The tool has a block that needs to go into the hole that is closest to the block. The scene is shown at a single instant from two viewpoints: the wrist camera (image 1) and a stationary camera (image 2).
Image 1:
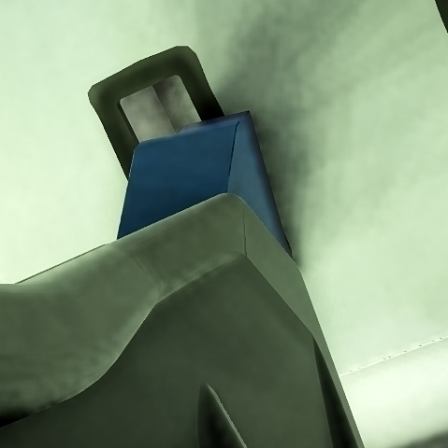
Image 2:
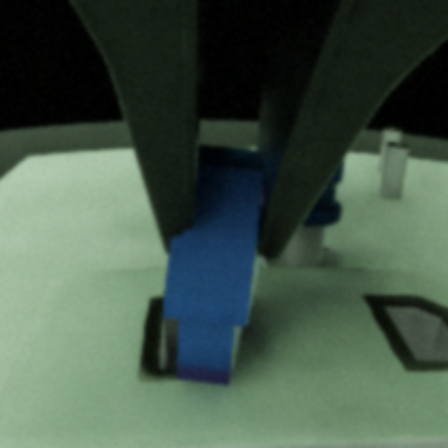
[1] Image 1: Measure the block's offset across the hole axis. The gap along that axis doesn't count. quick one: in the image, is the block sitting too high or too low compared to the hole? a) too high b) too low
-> b
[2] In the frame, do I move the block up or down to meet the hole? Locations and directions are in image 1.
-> up
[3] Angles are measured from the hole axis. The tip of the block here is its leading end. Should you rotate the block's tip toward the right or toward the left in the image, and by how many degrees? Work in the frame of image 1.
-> Toward the right, 3.8°
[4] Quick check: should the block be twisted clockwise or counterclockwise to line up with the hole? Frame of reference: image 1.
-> counterclockwise
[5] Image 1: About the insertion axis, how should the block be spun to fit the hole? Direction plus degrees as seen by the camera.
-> CCW 10.8°
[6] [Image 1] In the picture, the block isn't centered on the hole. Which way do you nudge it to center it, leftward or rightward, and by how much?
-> Leftward, 5.6 mm
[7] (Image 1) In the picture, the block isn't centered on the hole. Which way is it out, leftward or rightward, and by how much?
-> Rightward, 5.6 mm
